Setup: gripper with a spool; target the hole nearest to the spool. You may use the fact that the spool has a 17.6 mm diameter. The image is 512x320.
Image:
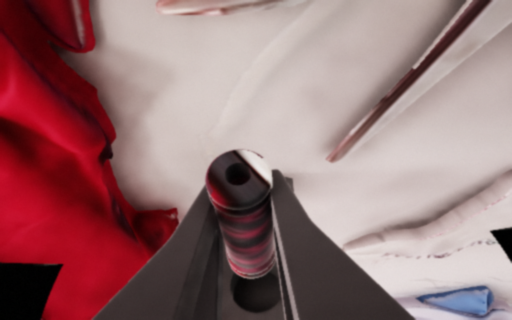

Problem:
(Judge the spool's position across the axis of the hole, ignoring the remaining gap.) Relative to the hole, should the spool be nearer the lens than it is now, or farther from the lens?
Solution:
Nearer

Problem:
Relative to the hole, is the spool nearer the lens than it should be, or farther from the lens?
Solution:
Farther

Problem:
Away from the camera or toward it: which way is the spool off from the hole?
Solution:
away

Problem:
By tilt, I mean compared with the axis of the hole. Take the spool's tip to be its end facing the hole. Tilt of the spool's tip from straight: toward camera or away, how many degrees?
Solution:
Away, 2°

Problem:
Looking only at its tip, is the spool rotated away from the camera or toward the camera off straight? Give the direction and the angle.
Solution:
Away from the camera, 2°

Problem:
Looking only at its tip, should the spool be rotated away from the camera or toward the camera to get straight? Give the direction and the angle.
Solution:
Toward the camera, 2°
